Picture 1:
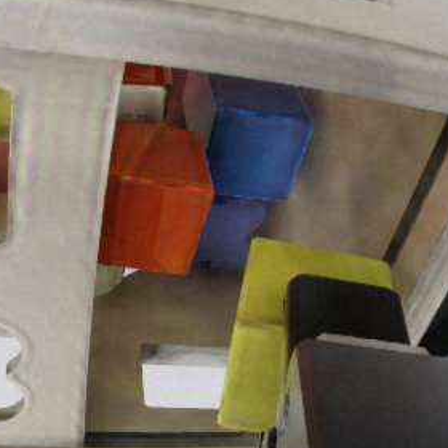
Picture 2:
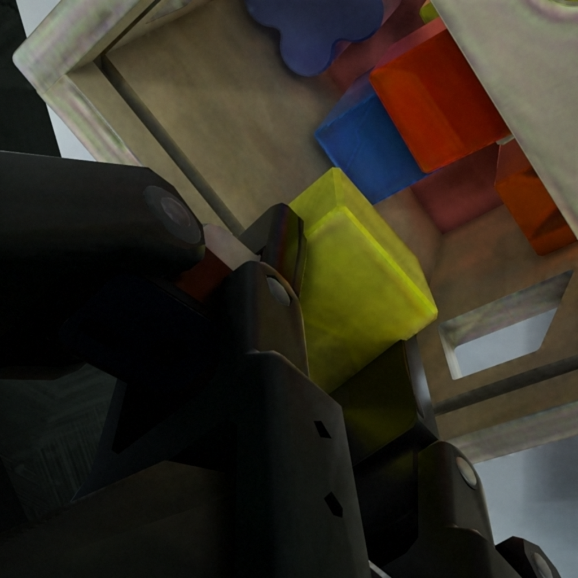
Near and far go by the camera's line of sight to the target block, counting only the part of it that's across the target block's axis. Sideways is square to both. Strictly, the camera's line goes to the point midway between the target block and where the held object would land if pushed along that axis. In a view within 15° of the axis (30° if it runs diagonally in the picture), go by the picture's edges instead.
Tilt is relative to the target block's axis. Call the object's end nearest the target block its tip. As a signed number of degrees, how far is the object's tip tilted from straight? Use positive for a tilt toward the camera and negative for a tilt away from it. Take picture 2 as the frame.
-13.8°

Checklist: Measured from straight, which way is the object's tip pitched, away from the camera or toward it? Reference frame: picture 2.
The tip is pitched 13.8° away from the camera.

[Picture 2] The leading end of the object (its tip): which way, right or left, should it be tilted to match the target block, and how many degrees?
Right, 11.2°

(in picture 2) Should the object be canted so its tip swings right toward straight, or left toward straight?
Right

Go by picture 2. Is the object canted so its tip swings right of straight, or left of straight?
Left

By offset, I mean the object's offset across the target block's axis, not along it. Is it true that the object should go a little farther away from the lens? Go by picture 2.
No

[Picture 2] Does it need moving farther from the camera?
No.

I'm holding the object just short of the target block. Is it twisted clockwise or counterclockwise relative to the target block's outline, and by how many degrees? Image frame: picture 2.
Counterclockwise, 5.4 degrees.

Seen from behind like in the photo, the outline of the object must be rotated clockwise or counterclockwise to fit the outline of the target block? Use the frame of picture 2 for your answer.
clockwise

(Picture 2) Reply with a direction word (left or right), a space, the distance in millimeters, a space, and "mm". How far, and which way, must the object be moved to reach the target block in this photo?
left 1.0 mm

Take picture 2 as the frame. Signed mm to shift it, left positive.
1.0 mm

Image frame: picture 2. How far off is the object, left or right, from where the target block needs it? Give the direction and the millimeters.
1.0 mm right
